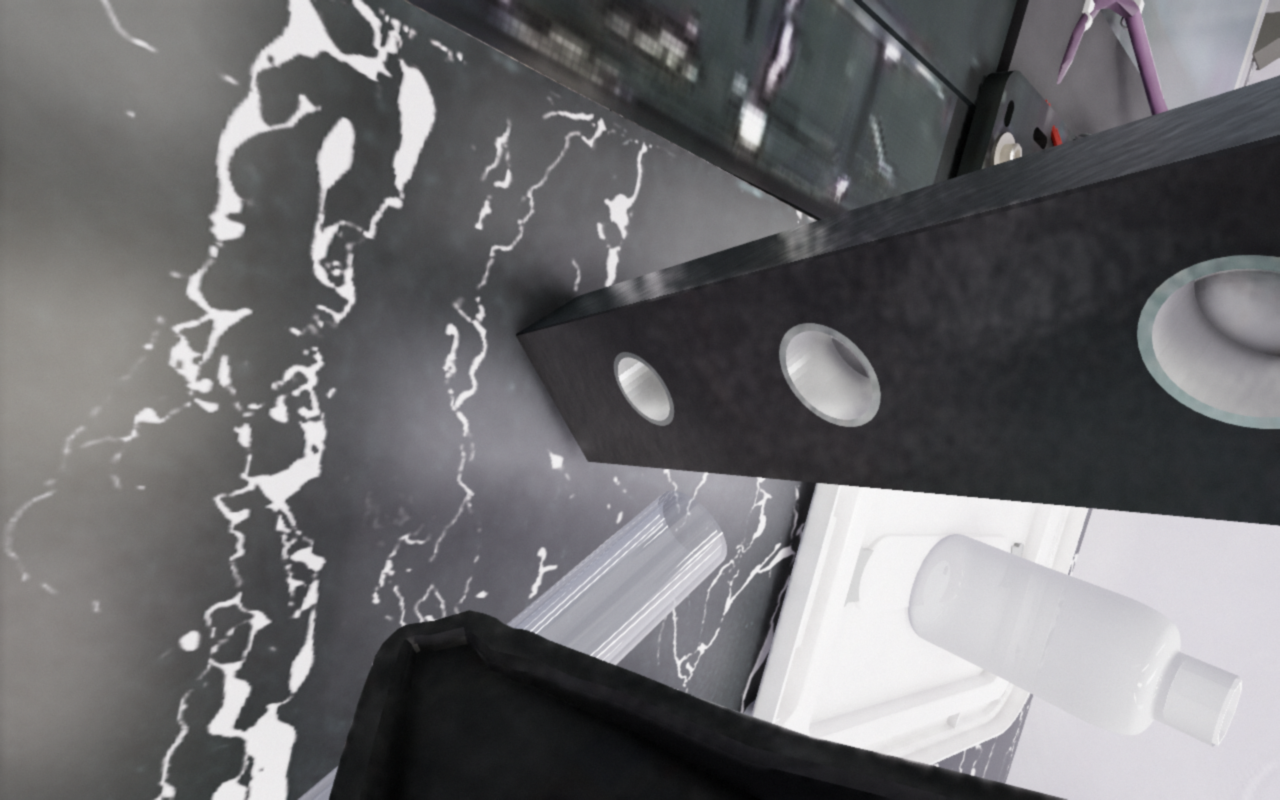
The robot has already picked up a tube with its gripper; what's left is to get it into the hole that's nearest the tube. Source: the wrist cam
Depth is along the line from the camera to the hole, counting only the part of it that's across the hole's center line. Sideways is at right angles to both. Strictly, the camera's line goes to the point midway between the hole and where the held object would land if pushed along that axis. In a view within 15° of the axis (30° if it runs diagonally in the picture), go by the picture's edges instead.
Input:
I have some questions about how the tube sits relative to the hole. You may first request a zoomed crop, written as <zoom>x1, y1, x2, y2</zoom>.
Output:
<zoom>490, 310, 980, 800</zoom>
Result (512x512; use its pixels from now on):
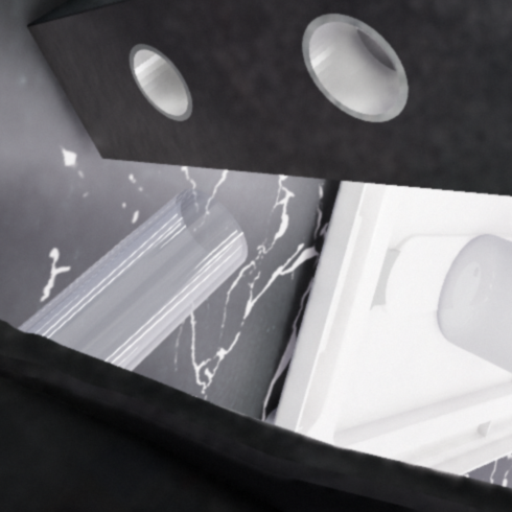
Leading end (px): [210, 227]
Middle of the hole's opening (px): [352, 69]
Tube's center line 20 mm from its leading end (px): [100, 327]
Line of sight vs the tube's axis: 60°
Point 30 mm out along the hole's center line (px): [217, 184]
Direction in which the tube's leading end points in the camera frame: [0.68, -0.49, 0.55]
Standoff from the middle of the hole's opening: 34 mm
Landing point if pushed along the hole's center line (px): [365, 90]
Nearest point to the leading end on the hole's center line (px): [194, 204]
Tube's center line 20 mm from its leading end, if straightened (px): [95, 329]

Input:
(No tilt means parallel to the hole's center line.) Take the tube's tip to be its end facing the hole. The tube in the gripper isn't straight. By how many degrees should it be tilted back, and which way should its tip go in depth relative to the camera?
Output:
6°, tip toward the camera

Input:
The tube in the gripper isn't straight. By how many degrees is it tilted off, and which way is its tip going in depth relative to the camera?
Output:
6°, tip away from the camera

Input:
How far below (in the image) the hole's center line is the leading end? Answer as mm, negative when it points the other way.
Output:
+4
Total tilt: 6°
